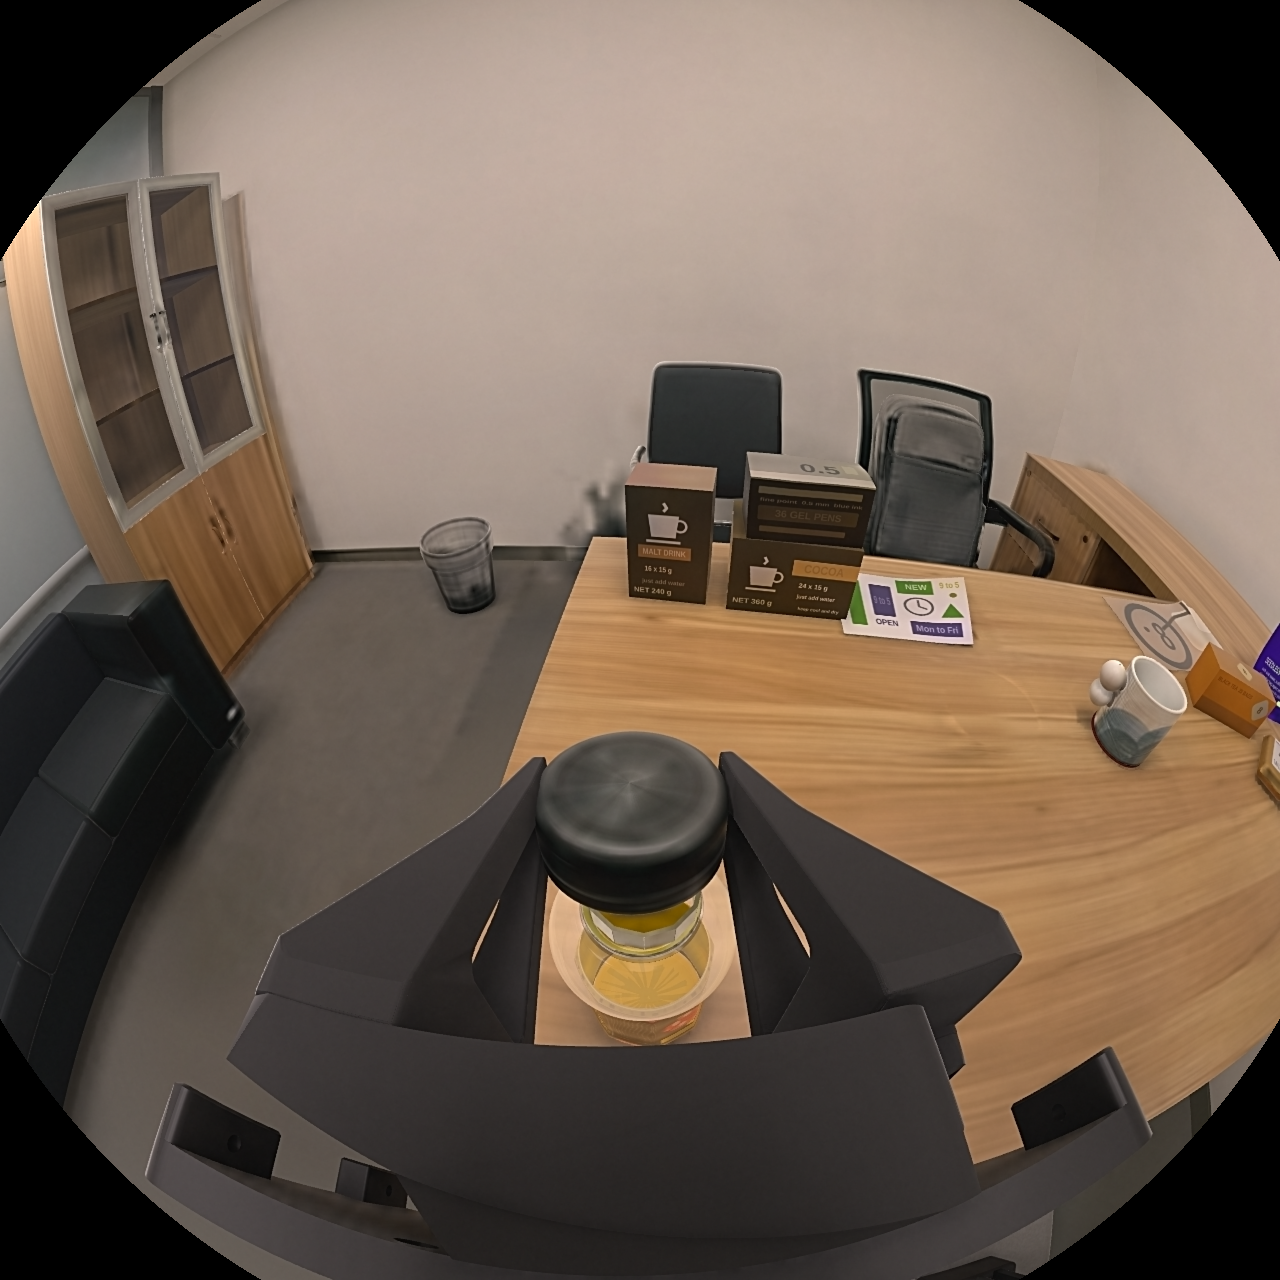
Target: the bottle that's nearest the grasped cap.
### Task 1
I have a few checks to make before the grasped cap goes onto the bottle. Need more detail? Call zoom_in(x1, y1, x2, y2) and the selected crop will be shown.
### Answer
zoom_in(490, 700, 860, 1070)
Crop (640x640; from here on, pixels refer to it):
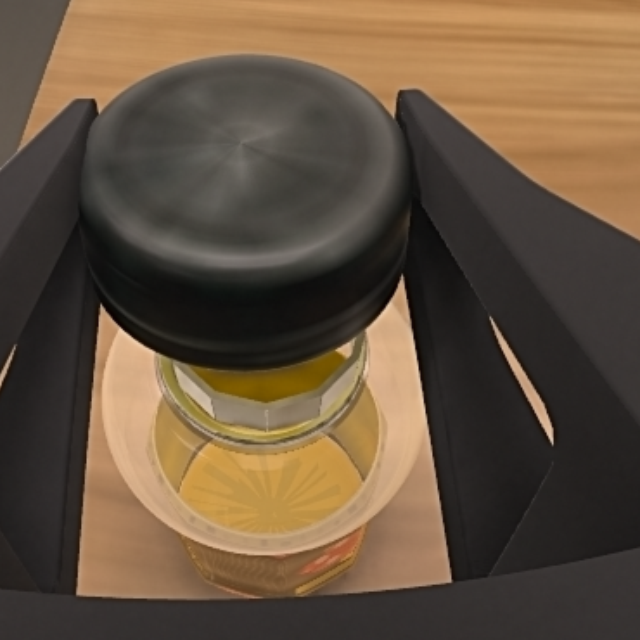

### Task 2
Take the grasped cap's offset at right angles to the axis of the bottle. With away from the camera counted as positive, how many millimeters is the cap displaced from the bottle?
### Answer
-5.5 mm

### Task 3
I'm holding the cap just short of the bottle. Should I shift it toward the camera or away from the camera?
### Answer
I should shift it away from the camera.

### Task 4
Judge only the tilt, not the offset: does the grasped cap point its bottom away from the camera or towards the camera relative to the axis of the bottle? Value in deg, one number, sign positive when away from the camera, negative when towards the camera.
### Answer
-14.4
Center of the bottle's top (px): (264, 312)
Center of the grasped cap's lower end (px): (245, 243)
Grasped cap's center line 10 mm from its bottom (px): (243, 190)
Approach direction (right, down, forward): [0.02, 0.75, 0.66]
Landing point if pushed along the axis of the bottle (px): (253, 342)
